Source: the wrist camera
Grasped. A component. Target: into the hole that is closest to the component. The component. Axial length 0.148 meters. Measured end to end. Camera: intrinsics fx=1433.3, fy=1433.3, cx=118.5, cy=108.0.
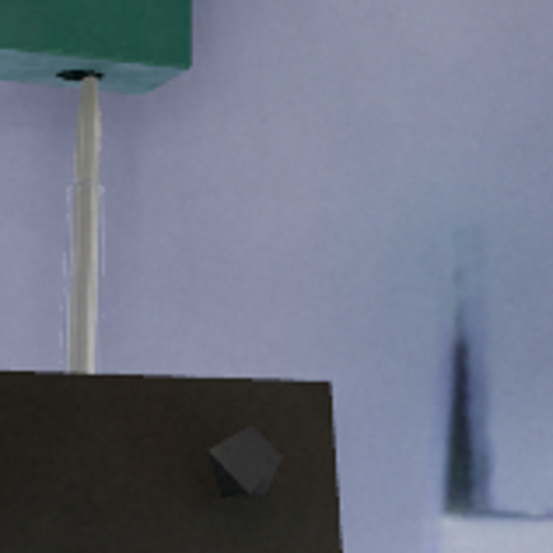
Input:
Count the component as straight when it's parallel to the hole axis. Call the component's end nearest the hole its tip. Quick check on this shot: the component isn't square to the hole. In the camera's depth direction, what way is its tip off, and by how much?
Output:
Away from the camera, 13°
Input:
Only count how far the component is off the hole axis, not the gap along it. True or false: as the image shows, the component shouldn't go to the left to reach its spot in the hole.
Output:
False
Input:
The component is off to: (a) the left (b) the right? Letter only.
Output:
b
